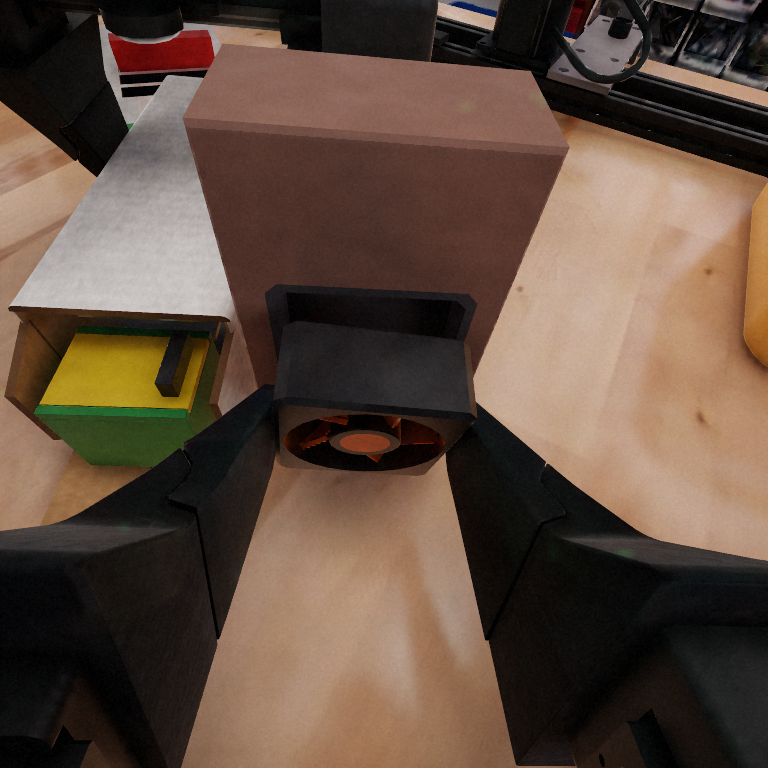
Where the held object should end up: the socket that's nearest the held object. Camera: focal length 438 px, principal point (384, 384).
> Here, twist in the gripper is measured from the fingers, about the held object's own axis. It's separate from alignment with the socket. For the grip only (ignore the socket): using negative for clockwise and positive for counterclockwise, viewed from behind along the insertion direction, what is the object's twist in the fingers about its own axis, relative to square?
-6°
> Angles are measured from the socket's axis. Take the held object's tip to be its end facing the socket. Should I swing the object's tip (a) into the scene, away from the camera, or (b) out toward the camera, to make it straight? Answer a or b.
a
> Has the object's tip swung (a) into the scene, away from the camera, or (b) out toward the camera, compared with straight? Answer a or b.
b
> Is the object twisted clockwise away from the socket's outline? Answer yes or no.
Yes
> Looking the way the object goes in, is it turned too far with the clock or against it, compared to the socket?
With it
